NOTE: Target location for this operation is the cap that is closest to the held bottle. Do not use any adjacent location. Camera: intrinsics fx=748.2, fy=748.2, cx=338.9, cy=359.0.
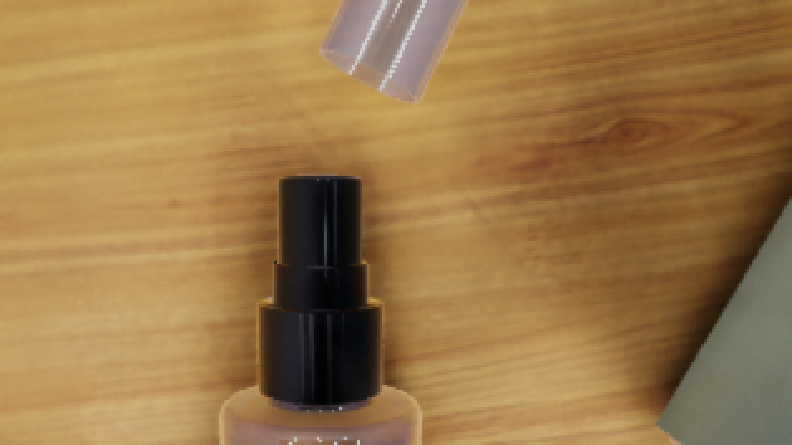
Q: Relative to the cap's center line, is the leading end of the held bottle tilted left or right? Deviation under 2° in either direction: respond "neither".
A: Left
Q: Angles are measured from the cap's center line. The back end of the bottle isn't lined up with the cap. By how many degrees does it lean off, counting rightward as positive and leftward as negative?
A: +26°
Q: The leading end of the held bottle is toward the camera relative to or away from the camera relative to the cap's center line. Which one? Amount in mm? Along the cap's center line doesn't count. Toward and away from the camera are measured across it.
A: Hard to tell from this view: probably between 15 mm toward and 3 mm toward. I'd look again from closer, or from another side.
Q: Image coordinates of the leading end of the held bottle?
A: (319, 176)
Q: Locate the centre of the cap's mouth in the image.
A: (369, 77)
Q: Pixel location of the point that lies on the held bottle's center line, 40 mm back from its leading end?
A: (320, 401)
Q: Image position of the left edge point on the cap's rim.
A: (322, 52)
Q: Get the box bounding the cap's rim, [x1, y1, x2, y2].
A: [323, 51, 415, 101]
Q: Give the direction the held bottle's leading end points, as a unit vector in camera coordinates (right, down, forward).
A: [0.00, -0.98, -0.22]
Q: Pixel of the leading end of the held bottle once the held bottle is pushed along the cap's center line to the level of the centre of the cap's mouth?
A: (368, 72)
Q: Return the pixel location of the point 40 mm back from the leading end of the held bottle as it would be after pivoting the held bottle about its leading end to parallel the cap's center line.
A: (223, 379)
